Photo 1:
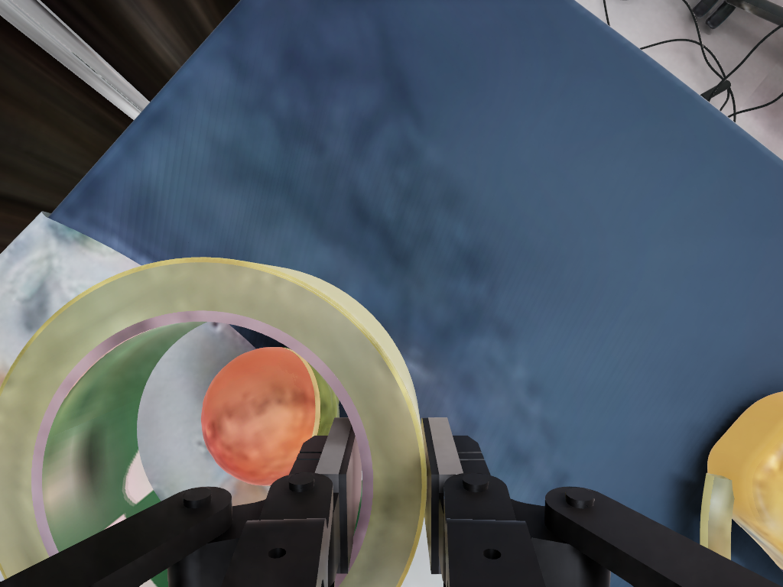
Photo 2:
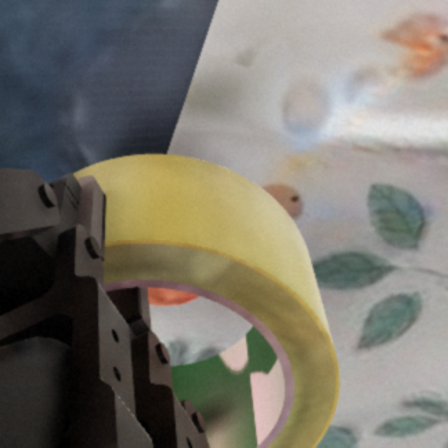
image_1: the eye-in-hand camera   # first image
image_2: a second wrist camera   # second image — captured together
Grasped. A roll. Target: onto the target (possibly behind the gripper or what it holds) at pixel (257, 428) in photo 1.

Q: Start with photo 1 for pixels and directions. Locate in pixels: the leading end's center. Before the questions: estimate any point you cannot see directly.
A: (254, 430)
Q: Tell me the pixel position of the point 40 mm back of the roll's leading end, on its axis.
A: (212, 472)
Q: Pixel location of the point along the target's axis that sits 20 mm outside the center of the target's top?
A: (243, 441)
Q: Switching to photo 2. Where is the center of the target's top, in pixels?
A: (159, 278)
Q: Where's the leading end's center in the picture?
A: (157, 286)
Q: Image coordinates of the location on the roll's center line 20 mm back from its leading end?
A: (155, 326)
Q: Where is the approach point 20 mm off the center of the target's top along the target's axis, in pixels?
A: (152, 315)
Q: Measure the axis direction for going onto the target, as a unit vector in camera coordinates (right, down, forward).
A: [0.15, -0.46, 0.88]
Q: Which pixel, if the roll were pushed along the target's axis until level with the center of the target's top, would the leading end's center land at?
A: (159, 279)
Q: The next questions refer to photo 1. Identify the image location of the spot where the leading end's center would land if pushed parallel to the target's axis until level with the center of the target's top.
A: (257, 427)
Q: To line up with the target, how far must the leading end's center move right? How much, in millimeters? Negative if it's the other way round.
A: 0.2
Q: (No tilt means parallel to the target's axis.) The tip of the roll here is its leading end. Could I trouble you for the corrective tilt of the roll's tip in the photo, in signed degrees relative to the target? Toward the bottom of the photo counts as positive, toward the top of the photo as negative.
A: +3°
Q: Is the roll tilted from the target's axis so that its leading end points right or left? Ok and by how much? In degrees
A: Right, 3°
